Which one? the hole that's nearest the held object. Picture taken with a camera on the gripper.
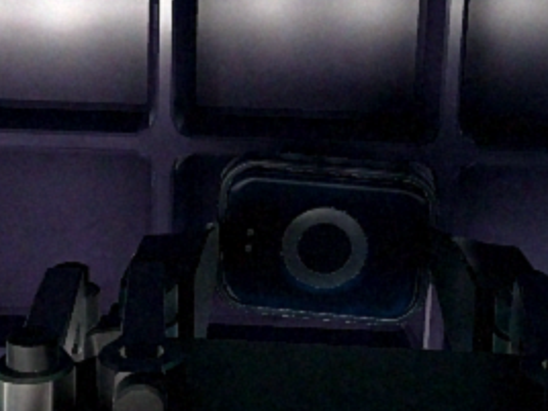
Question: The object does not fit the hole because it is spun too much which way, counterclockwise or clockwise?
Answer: clockwise

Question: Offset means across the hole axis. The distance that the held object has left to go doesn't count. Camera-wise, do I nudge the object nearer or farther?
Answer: farther

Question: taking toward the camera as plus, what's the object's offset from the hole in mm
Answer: +12.8 mm

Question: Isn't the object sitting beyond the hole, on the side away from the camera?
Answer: No

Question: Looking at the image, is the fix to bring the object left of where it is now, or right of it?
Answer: The fix is to bring it left.

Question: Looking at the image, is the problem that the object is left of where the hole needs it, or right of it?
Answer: It's right of it.
